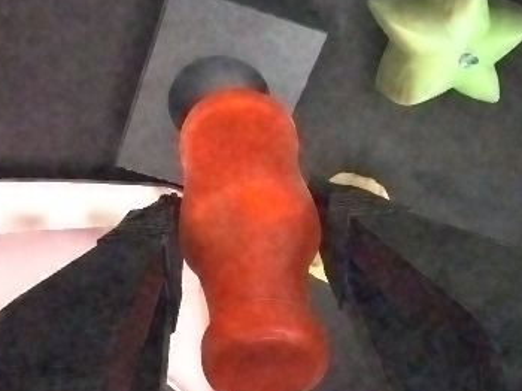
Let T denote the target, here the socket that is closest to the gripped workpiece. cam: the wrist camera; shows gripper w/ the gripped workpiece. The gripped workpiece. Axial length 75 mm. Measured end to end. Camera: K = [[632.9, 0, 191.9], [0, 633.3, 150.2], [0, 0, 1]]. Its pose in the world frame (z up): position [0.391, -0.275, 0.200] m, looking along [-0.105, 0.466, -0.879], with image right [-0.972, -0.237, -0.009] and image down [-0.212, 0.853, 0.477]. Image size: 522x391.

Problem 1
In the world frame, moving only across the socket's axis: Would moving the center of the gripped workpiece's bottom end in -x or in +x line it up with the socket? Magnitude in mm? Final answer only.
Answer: +x, 2.9 mm
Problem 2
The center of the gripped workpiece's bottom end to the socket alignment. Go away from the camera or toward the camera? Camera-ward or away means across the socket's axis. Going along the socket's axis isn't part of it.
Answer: away
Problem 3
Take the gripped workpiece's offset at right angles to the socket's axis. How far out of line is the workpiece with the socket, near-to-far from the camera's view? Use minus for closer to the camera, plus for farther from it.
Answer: -3.6 mm
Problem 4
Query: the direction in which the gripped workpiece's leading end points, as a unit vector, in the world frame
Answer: [0.03, -0.06, -1.00]
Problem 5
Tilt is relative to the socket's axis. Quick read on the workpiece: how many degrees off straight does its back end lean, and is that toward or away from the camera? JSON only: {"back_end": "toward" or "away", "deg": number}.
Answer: {"back_end": "away", "deg": 4}
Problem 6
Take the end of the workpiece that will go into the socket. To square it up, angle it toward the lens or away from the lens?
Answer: Away from the lens
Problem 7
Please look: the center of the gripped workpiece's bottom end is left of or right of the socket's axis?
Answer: right
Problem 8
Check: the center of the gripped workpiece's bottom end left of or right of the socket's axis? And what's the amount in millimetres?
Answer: right, 4.4 mm
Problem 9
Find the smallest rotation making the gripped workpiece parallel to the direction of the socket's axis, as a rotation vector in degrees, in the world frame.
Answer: [3, 2, 0]
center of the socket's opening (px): (219, 103)
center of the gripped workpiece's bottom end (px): (237, 135)
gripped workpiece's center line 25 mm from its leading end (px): (245, 191)
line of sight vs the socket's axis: 24°
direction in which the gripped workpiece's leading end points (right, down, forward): [-0.01, -0.53, 0.85]
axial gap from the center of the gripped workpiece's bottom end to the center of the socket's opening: 29.8 mm
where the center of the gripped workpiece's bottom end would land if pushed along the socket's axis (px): (232, 91)
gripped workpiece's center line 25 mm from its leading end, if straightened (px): (243, 185)
